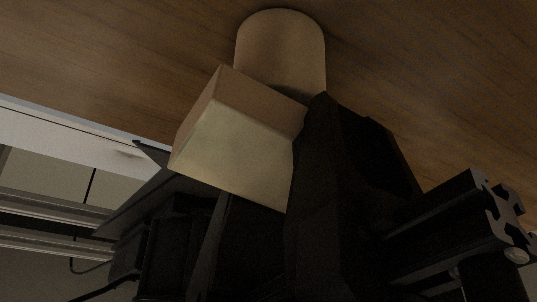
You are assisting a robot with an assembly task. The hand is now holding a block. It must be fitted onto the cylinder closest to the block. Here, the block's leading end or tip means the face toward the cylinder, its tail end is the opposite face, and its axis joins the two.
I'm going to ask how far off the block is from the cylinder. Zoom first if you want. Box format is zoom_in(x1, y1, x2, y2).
zoom_in(150, 0, 450, 300)
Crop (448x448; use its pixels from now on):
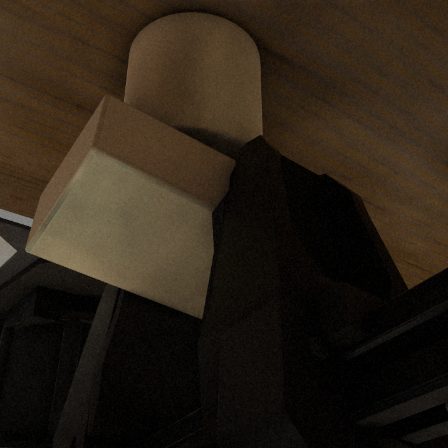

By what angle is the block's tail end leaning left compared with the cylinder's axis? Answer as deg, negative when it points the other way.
1

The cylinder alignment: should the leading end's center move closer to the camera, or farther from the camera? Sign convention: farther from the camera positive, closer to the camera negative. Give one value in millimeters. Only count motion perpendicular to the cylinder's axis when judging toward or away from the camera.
-3.9

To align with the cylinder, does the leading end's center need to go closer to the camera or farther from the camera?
Closer

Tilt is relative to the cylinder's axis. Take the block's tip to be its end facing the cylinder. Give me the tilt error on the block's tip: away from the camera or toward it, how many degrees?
Away from the camera, 13°

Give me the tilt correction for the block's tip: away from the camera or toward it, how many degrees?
Toward the camera, 13°
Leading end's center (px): [209, 214]
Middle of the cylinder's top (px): [190, 172]
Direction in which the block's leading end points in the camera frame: [0.07, -0.76, 0.65]
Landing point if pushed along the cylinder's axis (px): [210, 183]
